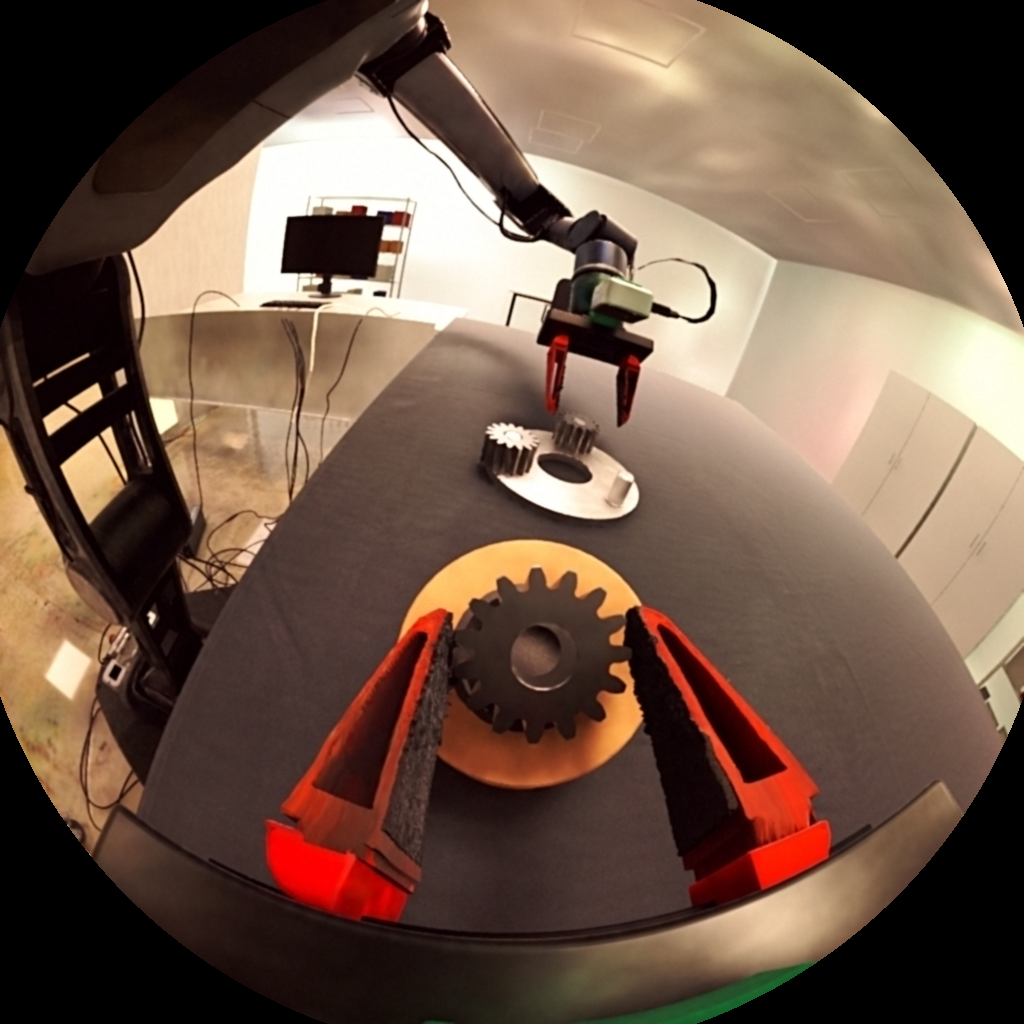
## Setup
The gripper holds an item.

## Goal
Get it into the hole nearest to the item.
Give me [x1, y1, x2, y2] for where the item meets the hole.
[380, 560, 670, 850]
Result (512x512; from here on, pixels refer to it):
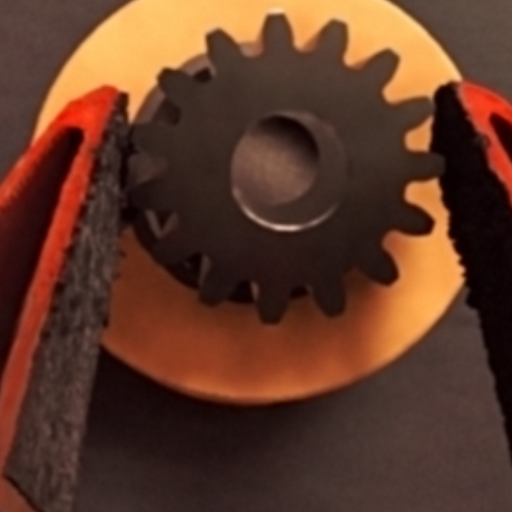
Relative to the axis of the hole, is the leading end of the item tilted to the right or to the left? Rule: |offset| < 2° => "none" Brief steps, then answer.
Leading end at [274, 159]
20 mm back along its center line: [286, 167]
If it were straight, that would be at [274, 123]
The difference has a component of 10.5 px to the right
At about 7.35 px/mm, that's 10.5 / 7.35 = 1.4 mm
Its back end leans asin(1.4 / 20) = 4° that way, so its leading end points to the left
Answer: left
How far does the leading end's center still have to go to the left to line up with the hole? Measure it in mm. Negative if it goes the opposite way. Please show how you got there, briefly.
Leading end at [274, 159], hole at [257, 166]
Gap along the axis ≈ 8.3 mm
Pushed straight in, it lands at [273, 171]
Its miss has a component of 16.6 px to the right
Scale that way ≈ 5.67 px/mm
Offset = 16.6 / 5.67 = 2.9 mm
Answer: 2.9
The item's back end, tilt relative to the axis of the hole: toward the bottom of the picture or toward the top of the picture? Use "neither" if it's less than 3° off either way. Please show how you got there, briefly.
Leading end at [274, 159]
20 mm back along its center line: [286, 167]
If it were straight, that would be at [274, 123]
The difference has a component of 42.2 px toward the bottom of the picture
At about 6.94 px/mm, that's 42.2 / 6.94 = 6.1 mm
Its back end leans asin(6.1 / 20) = 18° that way, so its leading end points toward the top of the picture
Answer: down
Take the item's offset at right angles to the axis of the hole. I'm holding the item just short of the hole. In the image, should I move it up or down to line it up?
up
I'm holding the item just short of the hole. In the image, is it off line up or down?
down
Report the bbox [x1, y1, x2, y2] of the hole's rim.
[137, 56, 377, 284]
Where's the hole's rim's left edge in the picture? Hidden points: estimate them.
[136, 166]
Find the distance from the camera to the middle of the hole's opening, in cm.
12.0 cm
